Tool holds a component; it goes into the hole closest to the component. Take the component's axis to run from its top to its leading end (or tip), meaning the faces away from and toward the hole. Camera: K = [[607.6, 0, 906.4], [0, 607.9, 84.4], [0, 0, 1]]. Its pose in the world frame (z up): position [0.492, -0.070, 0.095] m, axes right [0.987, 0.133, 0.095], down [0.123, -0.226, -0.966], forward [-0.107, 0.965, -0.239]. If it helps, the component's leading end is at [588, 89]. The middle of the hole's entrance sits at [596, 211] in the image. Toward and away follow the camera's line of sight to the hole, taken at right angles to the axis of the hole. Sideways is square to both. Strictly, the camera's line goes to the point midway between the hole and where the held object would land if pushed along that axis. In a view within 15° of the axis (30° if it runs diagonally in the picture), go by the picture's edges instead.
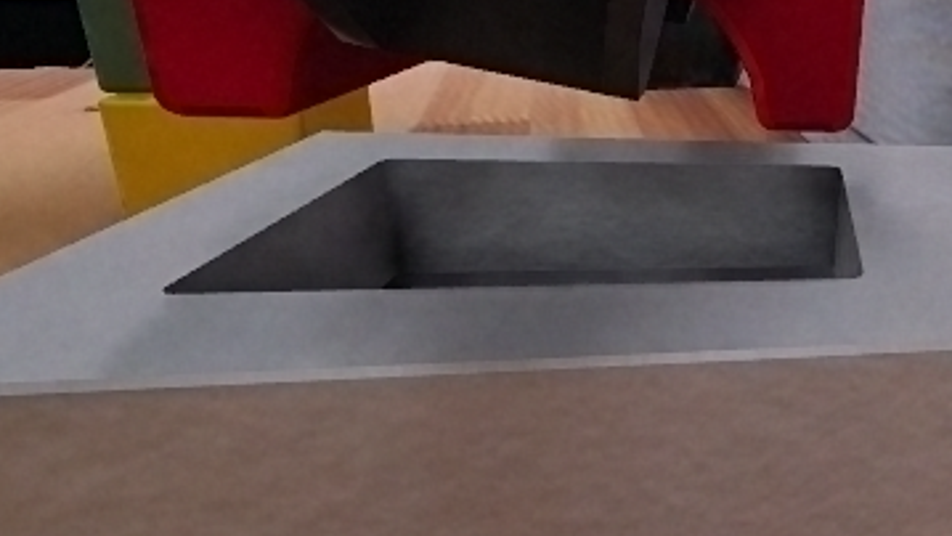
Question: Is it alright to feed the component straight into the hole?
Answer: Not yet. Move the component 3 mm nearer to the camera. Then slide it straight in.

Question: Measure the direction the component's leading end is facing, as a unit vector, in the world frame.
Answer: [0.00, -0.01, -1.00]

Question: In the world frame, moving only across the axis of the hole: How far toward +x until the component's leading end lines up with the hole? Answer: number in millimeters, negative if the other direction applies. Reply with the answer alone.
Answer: 2

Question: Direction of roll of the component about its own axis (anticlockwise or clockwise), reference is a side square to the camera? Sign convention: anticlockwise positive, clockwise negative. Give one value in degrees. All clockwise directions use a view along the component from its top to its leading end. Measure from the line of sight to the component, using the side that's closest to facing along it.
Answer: -15
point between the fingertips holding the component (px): [577, 30]
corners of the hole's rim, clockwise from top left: [151, 294], [383, 158], [840, 166], [866, 278]
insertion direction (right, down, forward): [-0.10, 0.97, 0.24]
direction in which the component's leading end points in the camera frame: [-0.10, 0.97, 0.23]
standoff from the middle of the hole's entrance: 14 mm
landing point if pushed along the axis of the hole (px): [592, 200]
